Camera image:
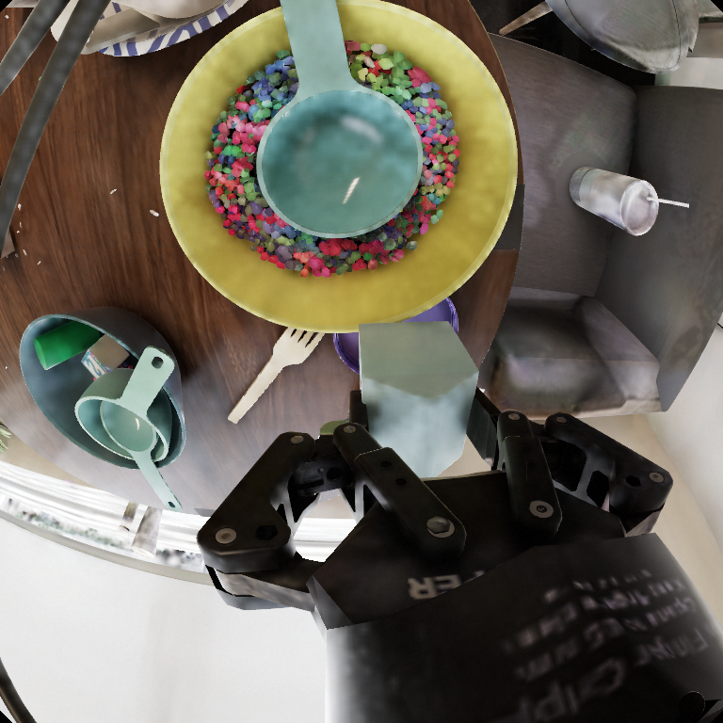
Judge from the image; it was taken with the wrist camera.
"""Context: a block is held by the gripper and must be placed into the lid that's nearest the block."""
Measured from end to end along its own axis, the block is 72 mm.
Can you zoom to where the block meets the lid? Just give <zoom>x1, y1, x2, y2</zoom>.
<zoom>120, 110, 520, 510</zoom>
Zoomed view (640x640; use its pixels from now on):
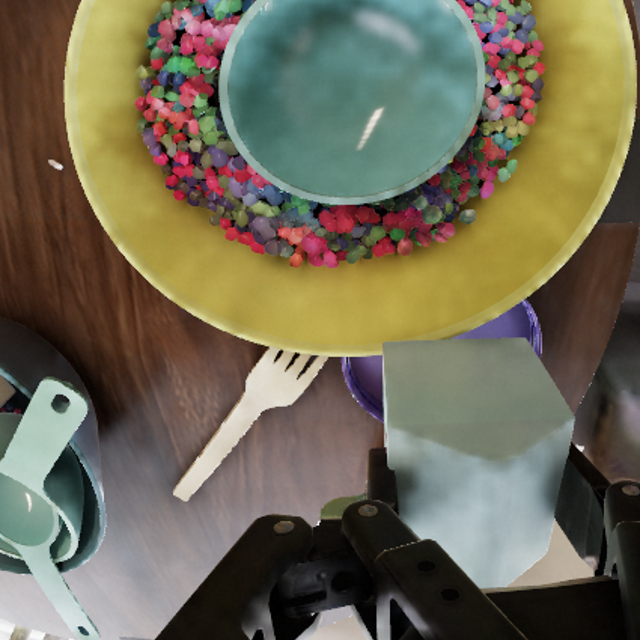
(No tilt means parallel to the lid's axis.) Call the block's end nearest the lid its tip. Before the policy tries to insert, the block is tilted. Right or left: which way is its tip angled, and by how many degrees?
Left, 2.2 degrees
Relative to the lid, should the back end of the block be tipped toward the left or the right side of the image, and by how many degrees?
Toward the left side, 2.2 degrees
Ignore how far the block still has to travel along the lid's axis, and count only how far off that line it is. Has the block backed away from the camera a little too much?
No
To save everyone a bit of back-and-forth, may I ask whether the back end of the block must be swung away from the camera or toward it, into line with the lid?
Away
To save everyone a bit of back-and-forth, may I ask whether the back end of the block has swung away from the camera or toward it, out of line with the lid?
Toward
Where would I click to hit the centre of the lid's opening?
(443, 358)
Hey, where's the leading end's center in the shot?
(452, 402)
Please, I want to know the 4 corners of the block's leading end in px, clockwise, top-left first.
(382, 339), (526, 336), (512, 456), (384, 462)
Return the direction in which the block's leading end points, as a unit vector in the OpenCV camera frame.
[-0.04, -0.49, 0.87]
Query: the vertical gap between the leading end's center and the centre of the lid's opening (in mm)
54.5
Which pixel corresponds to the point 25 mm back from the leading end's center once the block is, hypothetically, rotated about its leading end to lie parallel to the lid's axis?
(461, 448)
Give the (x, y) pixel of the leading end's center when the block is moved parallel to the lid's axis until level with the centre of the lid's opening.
(437, 328)
